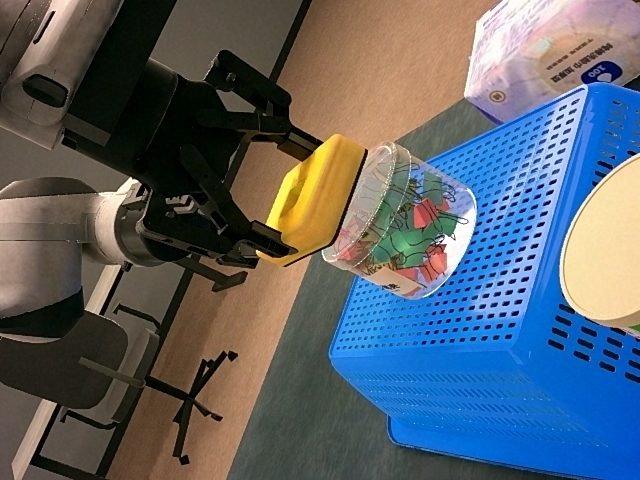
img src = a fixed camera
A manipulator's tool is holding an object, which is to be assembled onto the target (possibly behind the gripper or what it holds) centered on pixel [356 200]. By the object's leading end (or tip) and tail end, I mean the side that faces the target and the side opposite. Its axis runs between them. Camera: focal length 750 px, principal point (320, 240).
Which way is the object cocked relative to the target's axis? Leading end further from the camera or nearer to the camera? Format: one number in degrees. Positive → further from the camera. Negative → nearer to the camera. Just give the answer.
-3
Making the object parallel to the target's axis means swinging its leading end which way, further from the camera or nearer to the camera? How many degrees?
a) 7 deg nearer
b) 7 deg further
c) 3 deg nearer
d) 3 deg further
d
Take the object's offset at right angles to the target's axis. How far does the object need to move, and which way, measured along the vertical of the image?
18.5 mm toward the top
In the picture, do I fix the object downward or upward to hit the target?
Fix it upward in the picture.
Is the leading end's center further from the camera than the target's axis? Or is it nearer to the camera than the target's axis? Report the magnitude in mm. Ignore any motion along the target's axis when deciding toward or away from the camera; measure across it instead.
Can't tell exactly from this view: probably between 12.0 mm nearer and 2.0 mm nearer. I'd look again from closer, or from another side.
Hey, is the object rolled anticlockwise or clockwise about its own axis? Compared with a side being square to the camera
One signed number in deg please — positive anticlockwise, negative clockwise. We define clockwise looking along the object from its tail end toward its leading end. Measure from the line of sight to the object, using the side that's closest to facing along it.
20
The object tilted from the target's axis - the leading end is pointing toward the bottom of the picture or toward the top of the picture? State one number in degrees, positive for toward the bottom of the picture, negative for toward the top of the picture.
-2
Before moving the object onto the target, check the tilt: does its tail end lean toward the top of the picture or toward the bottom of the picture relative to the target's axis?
down
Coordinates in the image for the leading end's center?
(323, 212)
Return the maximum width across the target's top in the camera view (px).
137
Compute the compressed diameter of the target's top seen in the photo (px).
44
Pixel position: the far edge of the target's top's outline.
(338, 192)
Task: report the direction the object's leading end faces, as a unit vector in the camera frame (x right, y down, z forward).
[0.88, 0.41, 0.25]
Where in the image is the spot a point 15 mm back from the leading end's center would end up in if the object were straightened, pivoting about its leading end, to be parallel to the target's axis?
(305, 203)
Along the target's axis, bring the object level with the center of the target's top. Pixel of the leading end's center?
(346, 224)
